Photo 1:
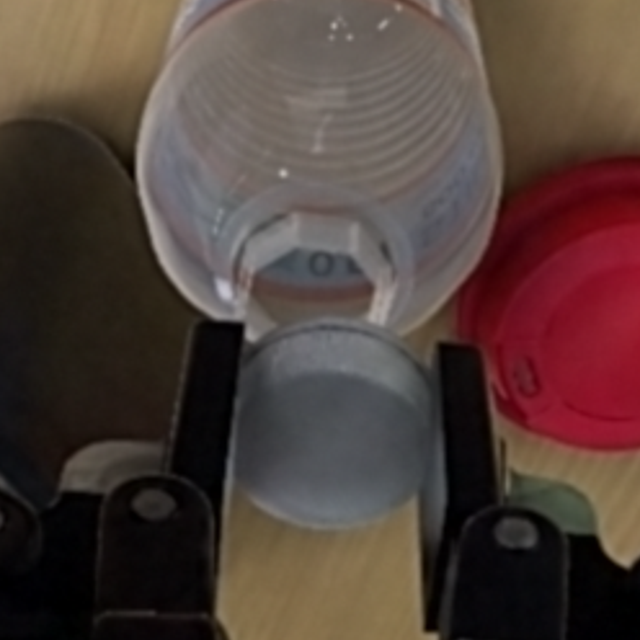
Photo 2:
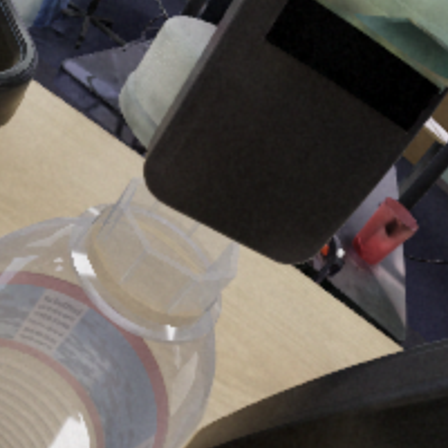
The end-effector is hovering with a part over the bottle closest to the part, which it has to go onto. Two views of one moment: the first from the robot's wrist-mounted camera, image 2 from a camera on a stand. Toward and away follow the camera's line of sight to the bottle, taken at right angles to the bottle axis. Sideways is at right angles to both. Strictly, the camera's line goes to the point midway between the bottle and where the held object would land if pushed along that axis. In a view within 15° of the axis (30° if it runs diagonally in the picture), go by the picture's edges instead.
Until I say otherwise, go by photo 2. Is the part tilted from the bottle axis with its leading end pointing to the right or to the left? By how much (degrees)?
right, 1°

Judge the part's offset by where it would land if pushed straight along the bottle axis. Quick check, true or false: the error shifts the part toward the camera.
True

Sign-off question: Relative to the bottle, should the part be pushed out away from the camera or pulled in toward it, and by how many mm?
Out away from the camera, 5 mm

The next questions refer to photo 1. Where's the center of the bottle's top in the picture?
(312, 307)

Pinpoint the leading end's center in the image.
(331, 401)

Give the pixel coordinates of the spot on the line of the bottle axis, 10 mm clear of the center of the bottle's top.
(310, 343)

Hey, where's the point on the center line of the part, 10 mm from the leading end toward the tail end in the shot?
(329, 444)

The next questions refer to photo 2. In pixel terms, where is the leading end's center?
(211, 143)

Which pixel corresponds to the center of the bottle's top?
(183, 225)

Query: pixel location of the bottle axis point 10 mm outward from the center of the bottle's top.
(218, 181)

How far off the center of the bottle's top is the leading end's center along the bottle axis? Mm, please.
16 mm

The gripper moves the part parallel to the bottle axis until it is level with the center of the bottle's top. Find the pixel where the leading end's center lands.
(152, 223)

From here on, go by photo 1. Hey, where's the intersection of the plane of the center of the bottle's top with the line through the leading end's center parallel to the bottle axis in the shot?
(333, 340)
